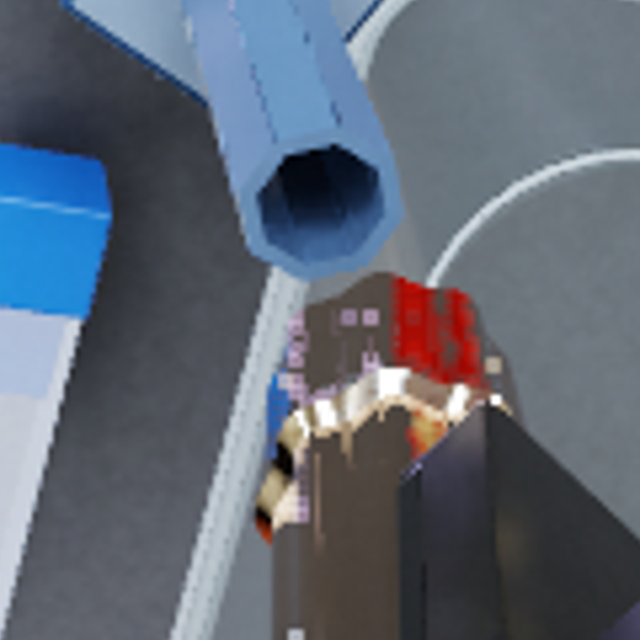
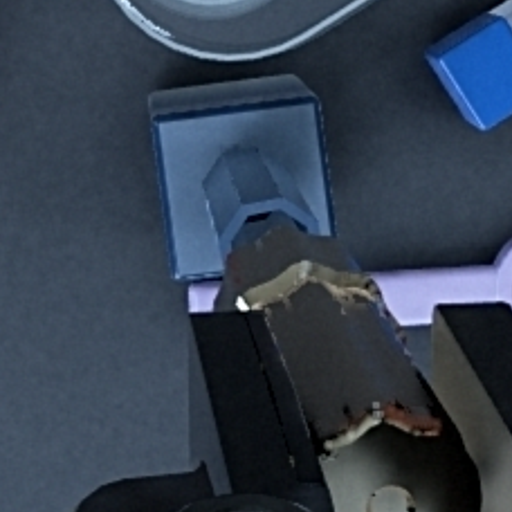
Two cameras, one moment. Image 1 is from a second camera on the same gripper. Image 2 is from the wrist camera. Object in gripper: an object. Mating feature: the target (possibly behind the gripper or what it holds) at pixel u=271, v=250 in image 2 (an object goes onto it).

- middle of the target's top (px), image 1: (321, 204)

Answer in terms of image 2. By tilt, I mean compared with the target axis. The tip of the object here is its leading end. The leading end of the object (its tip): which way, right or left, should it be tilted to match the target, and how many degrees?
Right, 4°

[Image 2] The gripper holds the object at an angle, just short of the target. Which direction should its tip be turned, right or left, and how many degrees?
Right, 4 degrees
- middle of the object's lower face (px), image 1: (389, 384)
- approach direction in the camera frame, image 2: [0.05, -0.04, 1.00]
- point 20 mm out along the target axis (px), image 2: (285, 282)
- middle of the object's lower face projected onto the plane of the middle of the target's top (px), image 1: (325, 201)
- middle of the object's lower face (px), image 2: (289, 299)
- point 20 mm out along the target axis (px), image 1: (363, 324)

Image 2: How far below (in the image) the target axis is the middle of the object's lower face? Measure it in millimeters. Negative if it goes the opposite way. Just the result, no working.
0.0
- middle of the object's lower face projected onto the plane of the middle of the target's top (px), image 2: (268, 250)
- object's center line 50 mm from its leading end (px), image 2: (382, 492)

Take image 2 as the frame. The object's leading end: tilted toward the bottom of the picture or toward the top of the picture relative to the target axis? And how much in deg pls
up, 6°

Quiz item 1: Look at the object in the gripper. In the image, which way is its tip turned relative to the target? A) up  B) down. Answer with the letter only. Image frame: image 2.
A
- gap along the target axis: 29.2 mm
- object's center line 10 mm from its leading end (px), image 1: (396, 455)

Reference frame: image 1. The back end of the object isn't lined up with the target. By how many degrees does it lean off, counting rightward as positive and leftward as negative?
-6°
